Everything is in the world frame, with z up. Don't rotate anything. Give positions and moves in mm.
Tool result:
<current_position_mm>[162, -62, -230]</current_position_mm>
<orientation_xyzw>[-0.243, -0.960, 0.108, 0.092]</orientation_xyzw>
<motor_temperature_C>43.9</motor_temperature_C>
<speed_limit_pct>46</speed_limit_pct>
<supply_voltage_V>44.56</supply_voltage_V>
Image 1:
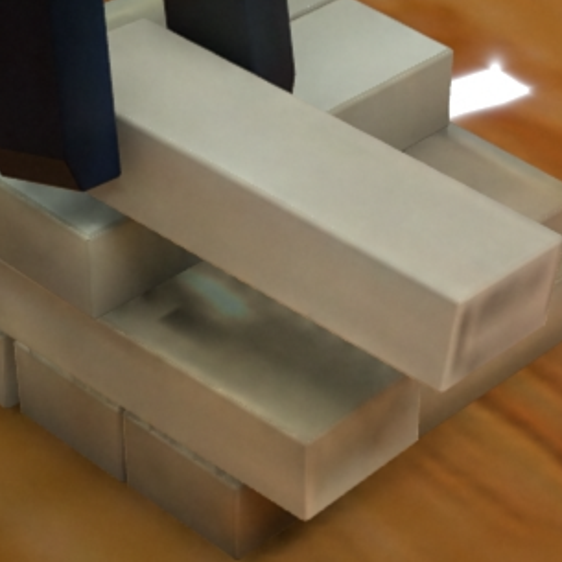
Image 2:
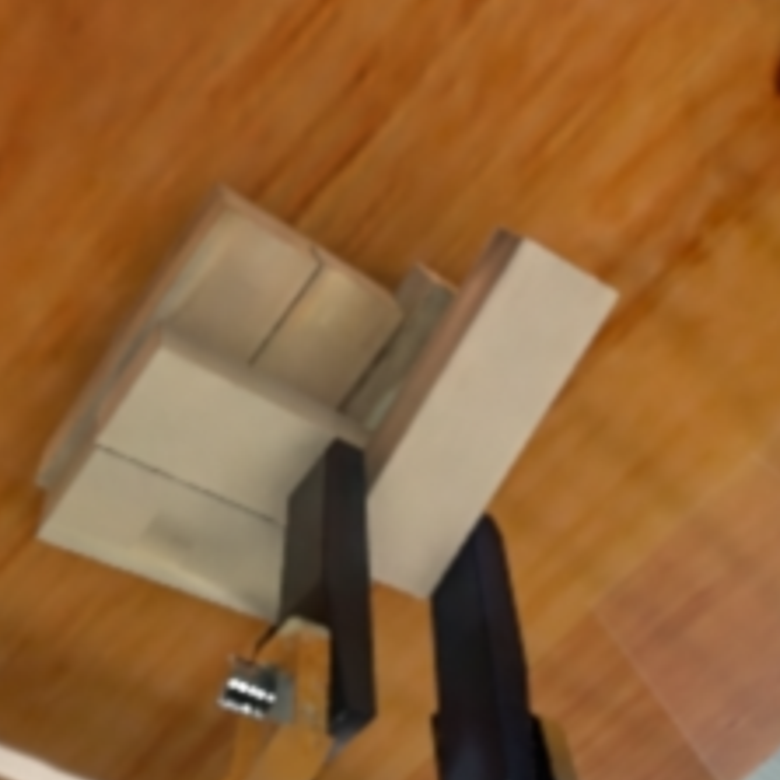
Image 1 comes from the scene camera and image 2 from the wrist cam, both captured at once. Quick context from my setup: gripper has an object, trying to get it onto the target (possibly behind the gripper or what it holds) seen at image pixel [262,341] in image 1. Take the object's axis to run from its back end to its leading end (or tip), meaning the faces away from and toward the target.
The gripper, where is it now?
[162, -62, -230]
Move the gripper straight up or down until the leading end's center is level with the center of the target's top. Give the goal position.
[162, -62, -247]
